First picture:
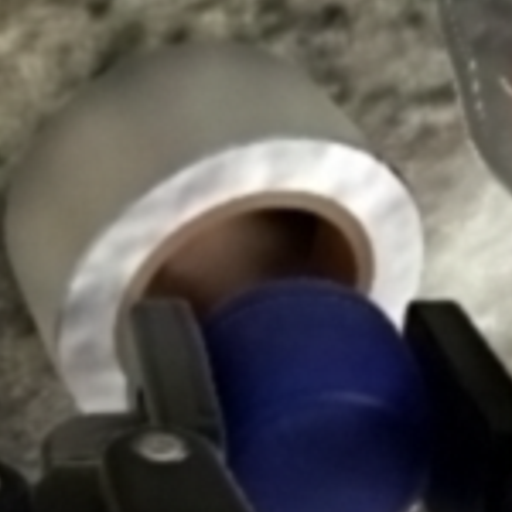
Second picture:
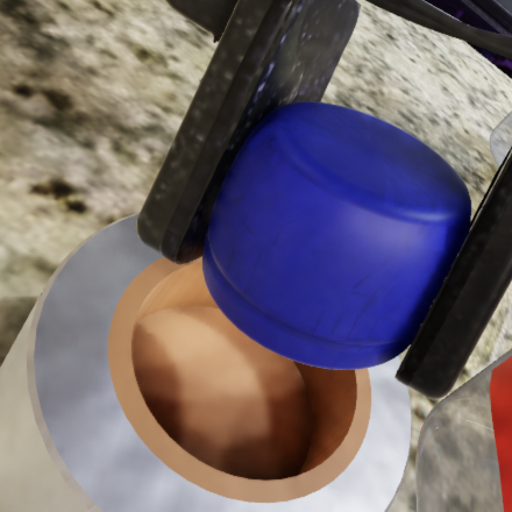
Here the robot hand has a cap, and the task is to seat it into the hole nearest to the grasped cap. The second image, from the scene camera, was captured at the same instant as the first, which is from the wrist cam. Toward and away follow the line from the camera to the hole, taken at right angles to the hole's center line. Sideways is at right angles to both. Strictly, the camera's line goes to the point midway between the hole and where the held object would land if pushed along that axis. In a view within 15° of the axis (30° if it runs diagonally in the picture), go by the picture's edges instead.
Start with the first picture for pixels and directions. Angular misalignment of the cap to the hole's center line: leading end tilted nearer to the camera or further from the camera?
further
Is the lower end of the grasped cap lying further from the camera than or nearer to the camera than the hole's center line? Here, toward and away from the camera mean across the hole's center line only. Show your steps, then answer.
The first picture: leading end at (287, 365), hole at (247, 307)
The second picture: leading end at (312, 291), hole at (256, 357)
Let g be the gap along the axis, d the offset away from the first picture's camera, and s the offset to the right in the first picture
s ≈ 0.3 mm
In the first picture it looks 9.4 mm out along the axis: 0.72 g + 0.69 d = 9.4
In the second picture it looks 11.1 mm out along the axis: 0.65 g - 0.65 d + 0.39 s = 11.1
Solving: g = 14.9 mm, d = -2.0 mm
So: nearer
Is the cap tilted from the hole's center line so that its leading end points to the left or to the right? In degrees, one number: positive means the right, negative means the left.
11
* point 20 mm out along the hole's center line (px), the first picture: (307, 401)
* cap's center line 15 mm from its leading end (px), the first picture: (309, 441)
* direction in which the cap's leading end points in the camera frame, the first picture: [-0.04, -0.50, 0.87]
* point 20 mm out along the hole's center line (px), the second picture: (331, 280)
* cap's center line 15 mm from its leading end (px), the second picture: (354, 202)
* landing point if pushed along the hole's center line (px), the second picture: (260, 347)
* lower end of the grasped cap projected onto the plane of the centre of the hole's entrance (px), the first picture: (243, 298)
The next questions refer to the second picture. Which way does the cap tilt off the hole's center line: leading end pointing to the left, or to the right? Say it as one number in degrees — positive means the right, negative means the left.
15
